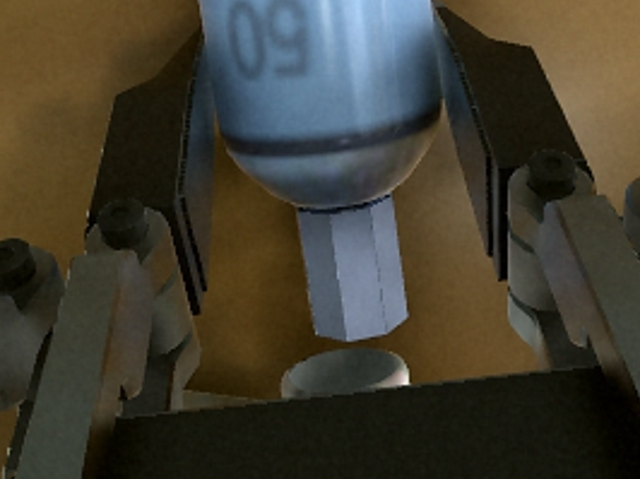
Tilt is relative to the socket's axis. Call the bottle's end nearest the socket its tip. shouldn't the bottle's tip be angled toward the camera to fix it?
yes
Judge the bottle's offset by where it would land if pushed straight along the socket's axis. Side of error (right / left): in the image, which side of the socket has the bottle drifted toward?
Right
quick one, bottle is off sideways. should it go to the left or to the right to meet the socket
to the left
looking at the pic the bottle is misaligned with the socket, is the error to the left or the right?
to the right
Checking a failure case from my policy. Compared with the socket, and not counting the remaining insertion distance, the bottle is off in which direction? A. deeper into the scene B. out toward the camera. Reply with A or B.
A
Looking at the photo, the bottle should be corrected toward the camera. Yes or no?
Yes
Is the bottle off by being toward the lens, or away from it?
Away from the lens, 3 mm.
